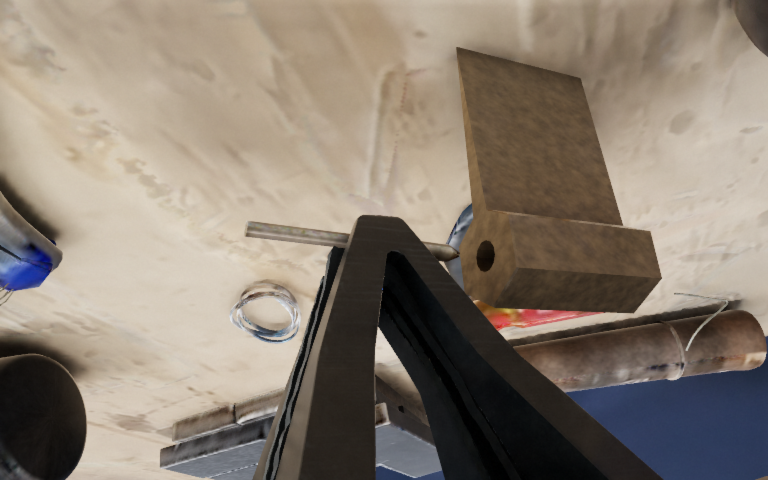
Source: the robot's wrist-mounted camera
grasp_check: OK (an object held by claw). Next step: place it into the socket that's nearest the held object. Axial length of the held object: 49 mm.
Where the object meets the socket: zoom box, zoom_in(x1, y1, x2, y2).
zoom_in(410, 200, 510, 300)
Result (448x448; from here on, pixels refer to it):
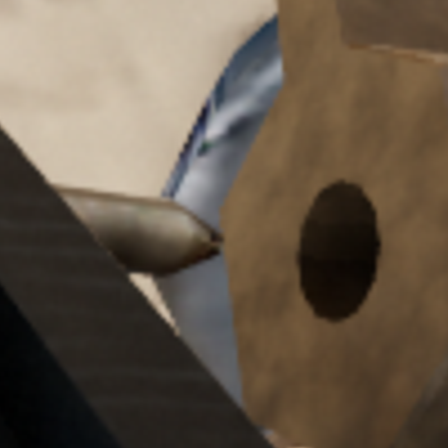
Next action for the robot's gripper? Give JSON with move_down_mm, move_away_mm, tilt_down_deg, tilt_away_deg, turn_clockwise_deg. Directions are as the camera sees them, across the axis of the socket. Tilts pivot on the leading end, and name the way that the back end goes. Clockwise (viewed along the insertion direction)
{"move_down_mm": -0.2, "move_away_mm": -0.5, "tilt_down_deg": 2, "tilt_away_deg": 0, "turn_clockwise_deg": 0}
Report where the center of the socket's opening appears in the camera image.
(337, 251)
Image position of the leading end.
(217, 244)
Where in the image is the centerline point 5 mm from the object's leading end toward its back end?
(132, 234)
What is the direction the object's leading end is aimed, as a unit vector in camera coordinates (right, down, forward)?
[0.91, 0.12, 0.40]
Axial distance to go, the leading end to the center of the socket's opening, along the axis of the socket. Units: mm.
7.0 mm
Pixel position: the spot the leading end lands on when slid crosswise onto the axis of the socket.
(222, 241)
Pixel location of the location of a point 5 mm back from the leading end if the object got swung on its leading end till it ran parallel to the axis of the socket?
(132, 237)
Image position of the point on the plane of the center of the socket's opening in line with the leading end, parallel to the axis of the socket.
(332, 254)
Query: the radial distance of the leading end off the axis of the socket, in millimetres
0.5 mm
